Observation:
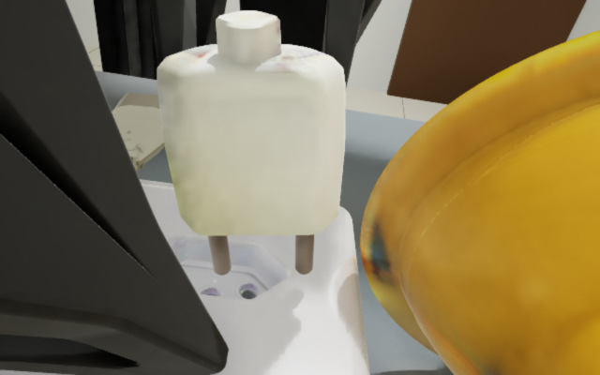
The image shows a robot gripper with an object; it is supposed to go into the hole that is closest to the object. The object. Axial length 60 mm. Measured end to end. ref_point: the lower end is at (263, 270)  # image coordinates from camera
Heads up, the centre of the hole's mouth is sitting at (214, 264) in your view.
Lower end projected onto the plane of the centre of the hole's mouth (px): (261, 282)
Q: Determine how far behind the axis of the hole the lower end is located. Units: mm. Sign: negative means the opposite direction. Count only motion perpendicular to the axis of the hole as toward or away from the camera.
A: -5.3
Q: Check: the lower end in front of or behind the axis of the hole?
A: In front
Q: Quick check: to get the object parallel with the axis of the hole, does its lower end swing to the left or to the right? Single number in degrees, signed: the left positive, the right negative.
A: 7.4
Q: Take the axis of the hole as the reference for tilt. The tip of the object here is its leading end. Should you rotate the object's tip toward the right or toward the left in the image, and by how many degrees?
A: Toward the left, 7.4°
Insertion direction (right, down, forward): [-0.14, 0.81, 0.57]
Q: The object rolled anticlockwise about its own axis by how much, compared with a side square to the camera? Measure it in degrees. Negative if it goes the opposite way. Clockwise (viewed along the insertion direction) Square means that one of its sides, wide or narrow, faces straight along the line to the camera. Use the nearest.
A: -5.2
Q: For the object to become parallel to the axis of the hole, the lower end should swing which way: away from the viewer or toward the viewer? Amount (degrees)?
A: Toward, 3.3°
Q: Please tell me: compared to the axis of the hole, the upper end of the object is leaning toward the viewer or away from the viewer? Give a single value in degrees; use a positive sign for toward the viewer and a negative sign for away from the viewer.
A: 3.3
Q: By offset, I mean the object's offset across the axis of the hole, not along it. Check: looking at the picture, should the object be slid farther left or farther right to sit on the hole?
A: Farther left
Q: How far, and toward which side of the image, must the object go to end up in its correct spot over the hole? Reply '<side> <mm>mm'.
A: left 12.2mm
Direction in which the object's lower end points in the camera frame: [-0.01, 0.78, 0.63]
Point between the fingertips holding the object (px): (254, 121)
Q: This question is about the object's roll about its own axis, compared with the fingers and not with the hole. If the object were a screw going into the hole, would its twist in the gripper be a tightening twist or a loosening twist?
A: It would be a loosening twist of 3.0 degrees.
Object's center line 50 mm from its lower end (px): (251, 78)
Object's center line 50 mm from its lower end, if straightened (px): (288, 74)
